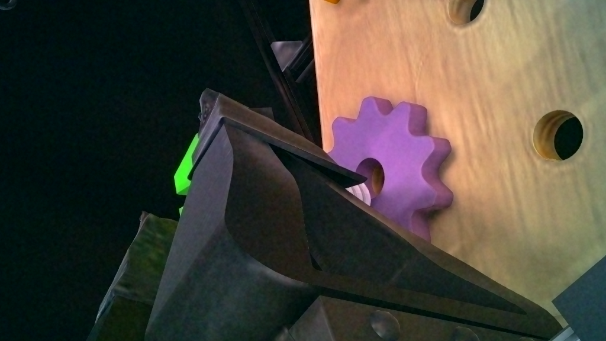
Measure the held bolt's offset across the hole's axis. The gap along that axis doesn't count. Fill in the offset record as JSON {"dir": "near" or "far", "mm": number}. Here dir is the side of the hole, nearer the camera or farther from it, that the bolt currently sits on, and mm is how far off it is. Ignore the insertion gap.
{"dir": "near", "mm": 2}
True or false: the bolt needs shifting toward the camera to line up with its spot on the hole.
False
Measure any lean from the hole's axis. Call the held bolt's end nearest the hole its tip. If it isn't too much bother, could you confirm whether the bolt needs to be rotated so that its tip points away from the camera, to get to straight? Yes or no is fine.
No
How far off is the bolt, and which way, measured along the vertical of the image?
6 mm toward the bottom
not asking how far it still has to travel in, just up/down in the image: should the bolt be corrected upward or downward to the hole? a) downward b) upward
b
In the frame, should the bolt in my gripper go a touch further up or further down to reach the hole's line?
up
